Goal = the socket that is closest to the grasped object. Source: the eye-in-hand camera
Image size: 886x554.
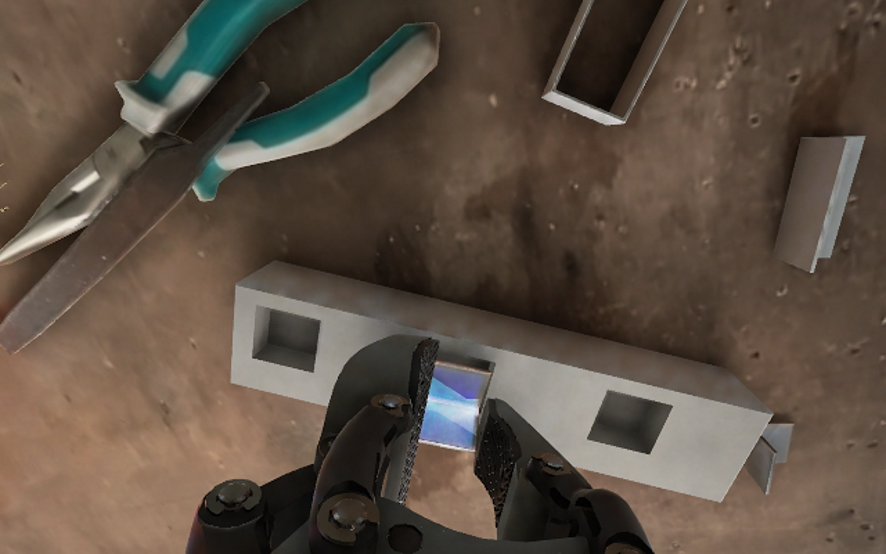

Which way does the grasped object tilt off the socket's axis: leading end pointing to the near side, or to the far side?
Near side
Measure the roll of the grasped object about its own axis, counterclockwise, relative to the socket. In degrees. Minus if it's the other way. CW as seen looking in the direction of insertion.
+1
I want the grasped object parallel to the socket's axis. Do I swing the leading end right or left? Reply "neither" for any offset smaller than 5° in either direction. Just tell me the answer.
neither
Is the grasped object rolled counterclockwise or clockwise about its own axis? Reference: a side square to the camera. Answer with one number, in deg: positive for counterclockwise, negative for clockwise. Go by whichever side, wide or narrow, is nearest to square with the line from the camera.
-9
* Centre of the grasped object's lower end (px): (455,385)
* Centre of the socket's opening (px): (456,381)
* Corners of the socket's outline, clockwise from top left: (430,346), (496,362), (480,413), (418,398)
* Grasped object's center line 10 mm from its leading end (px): (453,406)
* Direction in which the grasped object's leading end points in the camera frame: [0.08, -0.48, 0.87]
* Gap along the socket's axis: 2.6 mm
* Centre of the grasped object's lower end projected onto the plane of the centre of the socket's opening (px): (455,381)
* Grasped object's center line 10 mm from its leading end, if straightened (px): (453,402)
